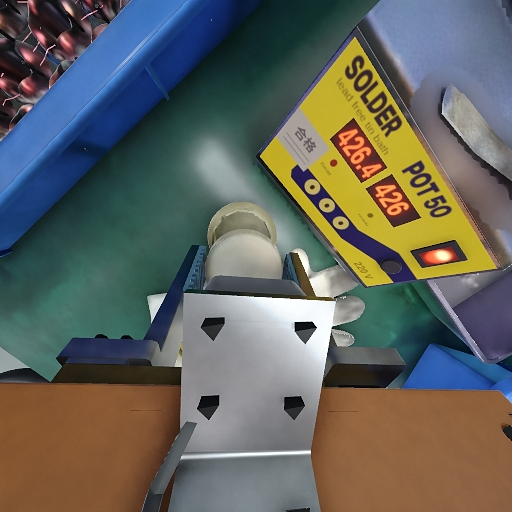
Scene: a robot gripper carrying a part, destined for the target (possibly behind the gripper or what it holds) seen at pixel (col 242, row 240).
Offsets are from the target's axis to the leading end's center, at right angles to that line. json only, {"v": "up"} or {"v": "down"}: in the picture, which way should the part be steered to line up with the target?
{"v": "up"}

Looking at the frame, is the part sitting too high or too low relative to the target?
Too low

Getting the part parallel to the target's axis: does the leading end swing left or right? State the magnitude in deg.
1° right

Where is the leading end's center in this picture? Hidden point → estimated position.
(244, 264)

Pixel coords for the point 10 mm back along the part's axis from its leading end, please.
(244, 269)

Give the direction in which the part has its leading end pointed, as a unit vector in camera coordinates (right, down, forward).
[-0.07, -0.31, 0.95]

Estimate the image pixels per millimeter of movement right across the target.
1.3

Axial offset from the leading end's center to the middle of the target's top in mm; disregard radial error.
Unclear when looking along the axis: roughly 3 to 20 mm. A look from the side would settle it.

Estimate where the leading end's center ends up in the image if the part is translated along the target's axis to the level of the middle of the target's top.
(244, 261)
